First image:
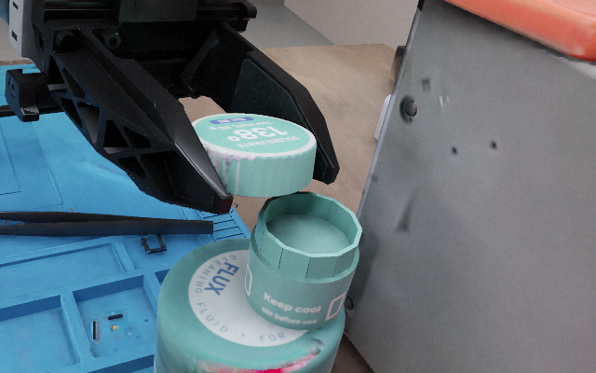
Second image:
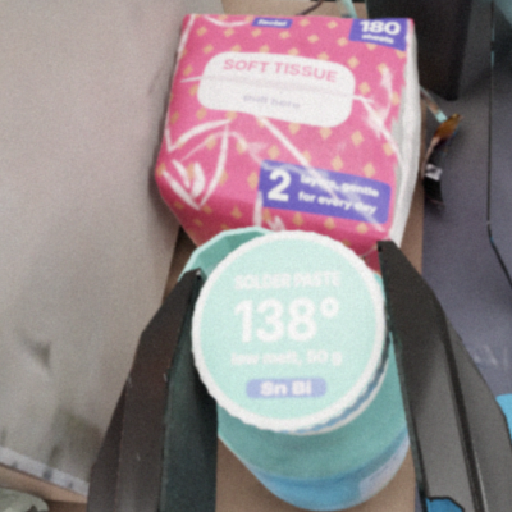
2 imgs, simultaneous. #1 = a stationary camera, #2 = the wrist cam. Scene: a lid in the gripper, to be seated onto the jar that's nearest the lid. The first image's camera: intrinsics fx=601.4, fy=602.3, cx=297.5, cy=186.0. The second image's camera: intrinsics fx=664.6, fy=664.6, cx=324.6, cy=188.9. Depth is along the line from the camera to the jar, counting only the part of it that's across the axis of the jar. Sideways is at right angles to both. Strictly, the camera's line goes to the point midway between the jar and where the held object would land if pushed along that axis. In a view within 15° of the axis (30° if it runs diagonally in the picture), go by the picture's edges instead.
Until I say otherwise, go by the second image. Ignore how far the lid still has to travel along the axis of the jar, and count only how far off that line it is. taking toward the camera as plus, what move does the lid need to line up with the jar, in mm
-20.3 mm
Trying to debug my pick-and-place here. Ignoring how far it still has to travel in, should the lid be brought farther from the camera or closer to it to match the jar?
Farther
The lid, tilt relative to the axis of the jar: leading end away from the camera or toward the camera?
Away
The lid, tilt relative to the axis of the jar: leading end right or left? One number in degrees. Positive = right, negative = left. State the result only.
8
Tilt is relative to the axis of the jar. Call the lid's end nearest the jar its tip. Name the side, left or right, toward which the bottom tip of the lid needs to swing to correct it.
left
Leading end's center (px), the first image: x=249, y=171
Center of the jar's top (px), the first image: x=310, y=222
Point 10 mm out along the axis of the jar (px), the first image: x=317, y=195
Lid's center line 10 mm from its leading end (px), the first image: x=251, y=139
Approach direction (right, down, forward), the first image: [-0.18, 0.81, 0.56]
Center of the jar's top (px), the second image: x=244, y=286
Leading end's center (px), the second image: x=297, y=334
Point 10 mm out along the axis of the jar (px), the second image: x=236, y=268
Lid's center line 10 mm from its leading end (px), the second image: x=288, y=326
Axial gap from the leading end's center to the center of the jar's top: 11.9 mm
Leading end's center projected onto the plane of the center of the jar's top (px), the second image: x=303, y=353
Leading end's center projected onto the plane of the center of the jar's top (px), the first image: x=244, y=202
